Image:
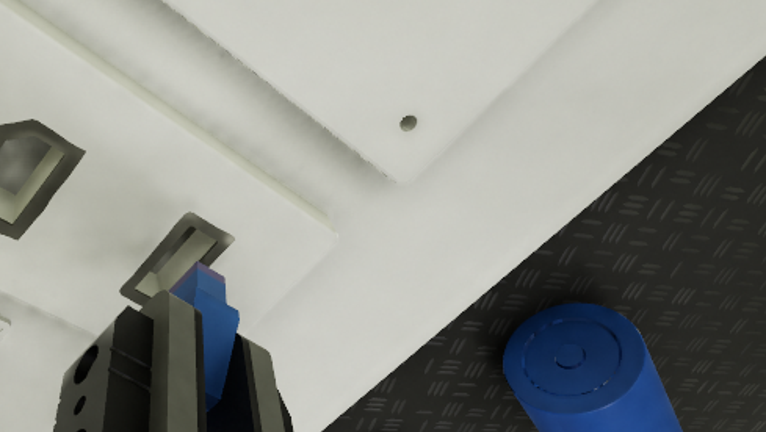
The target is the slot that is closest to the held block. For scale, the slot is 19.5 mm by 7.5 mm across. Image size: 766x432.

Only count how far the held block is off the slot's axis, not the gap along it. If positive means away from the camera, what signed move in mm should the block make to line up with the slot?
+2.0 mm

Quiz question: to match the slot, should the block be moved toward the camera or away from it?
Away from it

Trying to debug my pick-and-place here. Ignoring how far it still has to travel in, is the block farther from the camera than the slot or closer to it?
Closer

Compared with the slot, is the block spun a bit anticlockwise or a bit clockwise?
anticlockwise

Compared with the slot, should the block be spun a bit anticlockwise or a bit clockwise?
clockwise

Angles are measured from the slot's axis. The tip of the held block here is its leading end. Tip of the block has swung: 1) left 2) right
2
